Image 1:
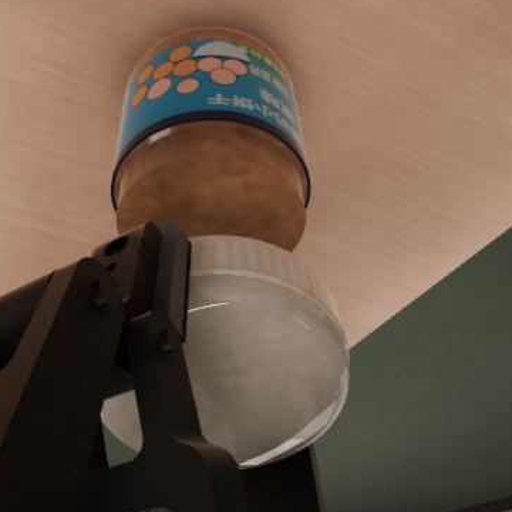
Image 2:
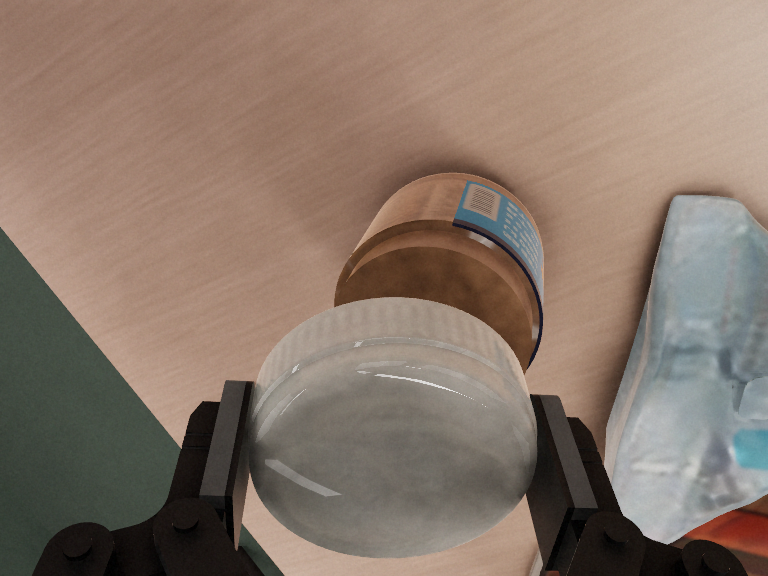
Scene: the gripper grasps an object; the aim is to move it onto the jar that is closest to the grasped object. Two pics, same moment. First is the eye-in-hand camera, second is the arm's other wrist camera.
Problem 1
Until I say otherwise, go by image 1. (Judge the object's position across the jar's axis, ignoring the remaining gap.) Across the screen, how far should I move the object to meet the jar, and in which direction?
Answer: 1 mm to the left

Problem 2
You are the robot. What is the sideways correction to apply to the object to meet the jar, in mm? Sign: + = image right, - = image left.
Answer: -1 mm

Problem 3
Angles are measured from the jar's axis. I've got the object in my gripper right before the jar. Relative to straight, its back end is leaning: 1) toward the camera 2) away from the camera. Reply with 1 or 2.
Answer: 1

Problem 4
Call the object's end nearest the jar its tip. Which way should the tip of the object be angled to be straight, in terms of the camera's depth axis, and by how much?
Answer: Toward the camera, 16°

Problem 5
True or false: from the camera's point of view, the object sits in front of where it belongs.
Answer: False

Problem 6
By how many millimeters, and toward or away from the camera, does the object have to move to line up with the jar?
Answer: 4 mm toward the camera.
